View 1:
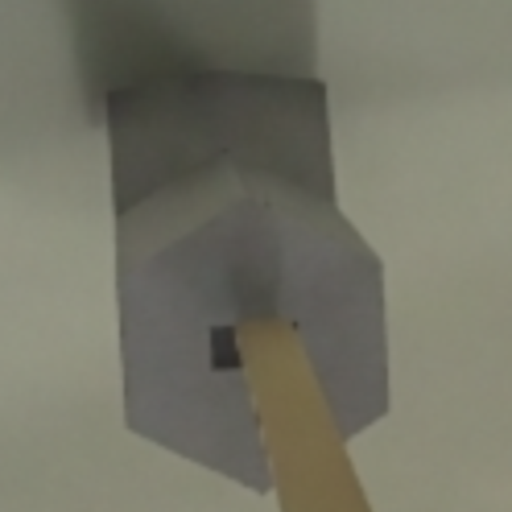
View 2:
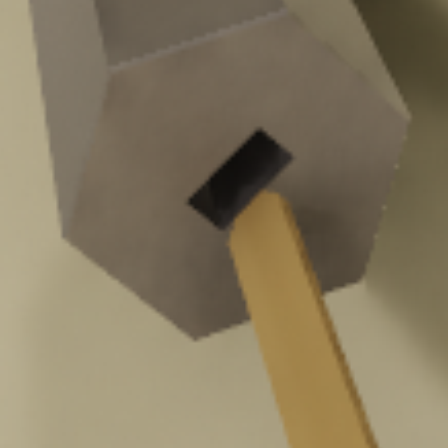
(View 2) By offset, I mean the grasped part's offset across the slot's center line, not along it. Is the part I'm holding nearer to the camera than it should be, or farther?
It's farther than it should be.
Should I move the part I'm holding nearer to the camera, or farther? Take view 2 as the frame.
I should move it nearer.
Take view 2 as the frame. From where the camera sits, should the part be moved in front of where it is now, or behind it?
in front
